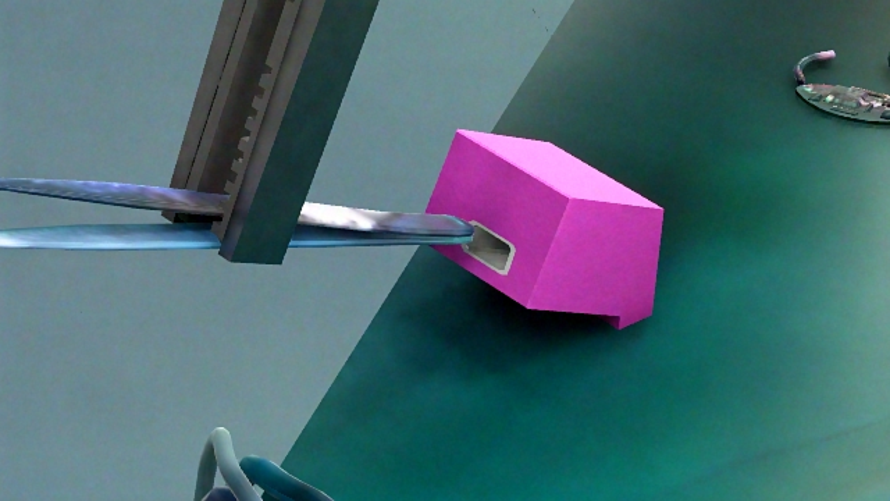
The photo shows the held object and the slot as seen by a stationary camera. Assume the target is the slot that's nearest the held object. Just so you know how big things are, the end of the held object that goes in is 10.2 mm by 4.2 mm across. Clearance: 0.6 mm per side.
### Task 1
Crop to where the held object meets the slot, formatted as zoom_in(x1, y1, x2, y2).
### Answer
zoom_in(360, 120, 600, 360)
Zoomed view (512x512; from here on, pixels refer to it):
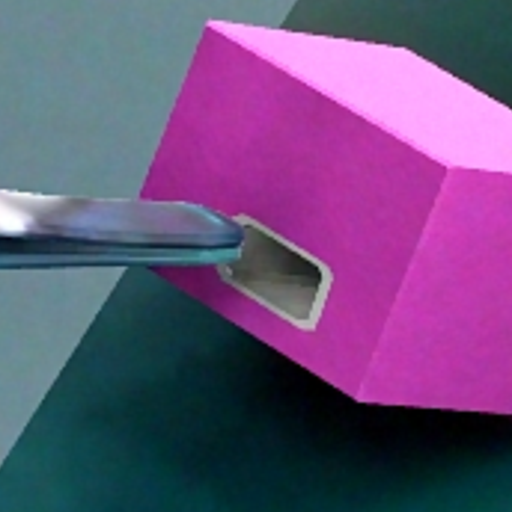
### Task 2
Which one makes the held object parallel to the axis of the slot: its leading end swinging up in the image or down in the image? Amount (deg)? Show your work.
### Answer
Leading end at [224, 232]
20 mm back along its center line: [68, 227]
If it were straight, that would be at [76, 216]
The difference has a component of 11.8 px down in the image
At about 11.24 px/mm, that's 11.8 / 11.24 = 1.0 mm
Its tail end leans asin(1.0 / 20) = 3° that way, so its leading end points up in the image
Final answer: down, 3 degrees
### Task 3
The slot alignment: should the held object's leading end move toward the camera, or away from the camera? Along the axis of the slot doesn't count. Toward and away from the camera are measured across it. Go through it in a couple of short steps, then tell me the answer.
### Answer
Leading end at [224, 232], slot at [273, 272]
Gap along the axis ≈ 3.9 mm
Pushed straight in, it lands at [252, 235]
Its miss has a component of 25.1 px away from the camera
Scale that way ≈ 8.32 px/mm
Offset = 25.1 / 8.32 = 3.0 mm
Final answer: toward
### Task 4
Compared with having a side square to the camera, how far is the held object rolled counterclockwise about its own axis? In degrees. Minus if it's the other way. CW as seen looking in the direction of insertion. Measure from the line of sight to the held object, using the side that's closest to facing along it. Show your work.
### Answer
Across its leading end, its midline runs from [219, 248] to [229, 216]
Square to the camera, that would run from [223, 249] to [224, 215]
So it's rolled about 21° clockwise
Final answer: -21
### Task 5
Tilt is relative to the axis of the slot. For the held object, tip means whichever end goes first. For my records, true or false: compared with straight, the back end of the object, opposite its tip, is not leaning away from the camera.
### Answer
False
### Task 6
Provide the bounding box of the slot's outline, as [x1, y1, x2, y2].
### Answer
[221, 219, 326, 325]
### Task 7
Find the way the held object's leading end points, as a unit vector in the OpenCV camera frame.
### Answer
[0.69, 0.02, 0.72]
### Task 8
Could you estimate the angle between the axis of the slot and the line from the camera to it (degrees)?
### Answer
41 degrees
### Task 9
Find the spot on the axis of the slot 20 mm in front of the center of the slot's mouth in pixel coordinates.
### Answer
[127, 257]
